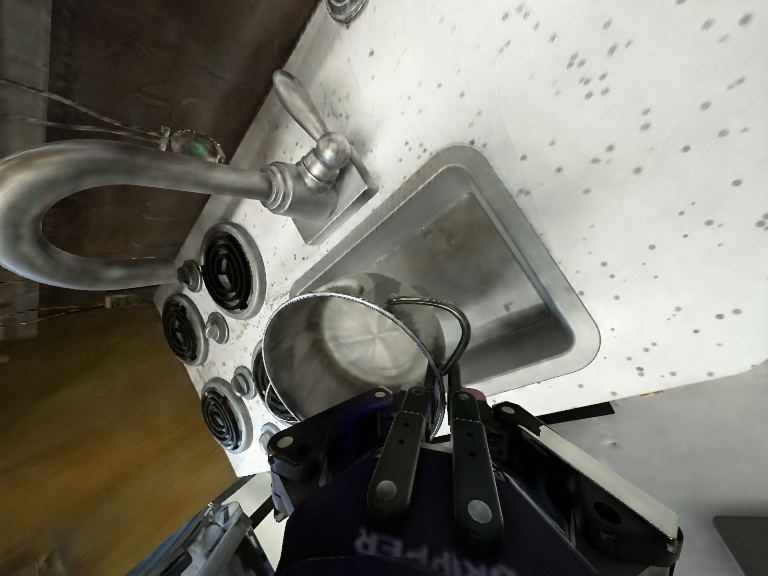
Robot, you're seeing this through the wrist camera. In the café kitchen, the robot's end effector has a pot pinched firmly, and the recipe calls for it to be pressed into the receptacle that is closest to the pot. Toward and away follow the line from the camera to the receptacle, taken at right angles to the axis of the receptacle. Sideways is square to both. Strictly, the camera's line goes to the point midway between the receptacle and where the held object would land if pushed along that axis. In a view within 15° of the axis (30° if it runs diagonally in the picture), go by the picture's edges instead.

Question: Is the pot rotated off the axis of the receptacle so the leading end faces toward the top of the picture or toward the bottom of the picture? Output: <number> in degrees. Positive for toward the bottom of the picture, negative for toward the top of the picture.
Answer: -13
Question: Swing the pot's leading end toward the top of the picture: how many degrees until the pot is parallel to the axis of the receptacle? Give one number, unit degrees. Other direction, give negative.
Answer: -13
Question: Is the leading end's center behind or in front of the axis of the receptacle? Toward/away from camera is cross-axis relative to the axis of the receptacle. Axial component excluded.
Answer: behind
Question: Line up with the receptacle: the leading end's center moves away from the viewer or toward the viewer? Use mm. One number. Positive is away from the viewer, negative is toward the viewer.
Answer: -11.9
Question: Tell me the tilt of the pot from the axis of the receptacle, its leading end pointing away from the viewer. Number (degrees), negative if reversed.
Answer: 1
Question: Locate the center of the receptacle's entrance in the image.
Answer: (398, 315)
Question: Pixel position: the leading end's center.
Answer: (377, 335)
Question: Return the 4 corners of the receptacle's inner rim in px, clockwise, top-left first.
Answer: (293, 297), (458, 156), (584, 347), (360, 419)
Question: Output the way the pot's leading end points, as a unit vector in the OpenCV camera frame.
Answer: [0.33, -0.36, 0.87]
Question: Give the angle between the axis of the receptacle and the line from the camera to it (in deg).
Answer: 31°
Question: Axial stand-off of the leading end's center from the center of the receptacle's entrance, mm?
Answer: 28.2 mm
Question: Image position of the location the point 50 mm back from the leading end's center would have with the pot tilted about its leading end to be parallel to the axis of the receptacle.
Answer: (340, 360)
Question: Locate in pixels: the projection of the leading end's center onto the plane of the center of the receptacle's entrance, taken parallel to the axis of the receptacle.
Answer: (392, 324)
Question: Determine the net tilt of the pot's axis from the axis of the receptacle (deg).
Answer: 13°
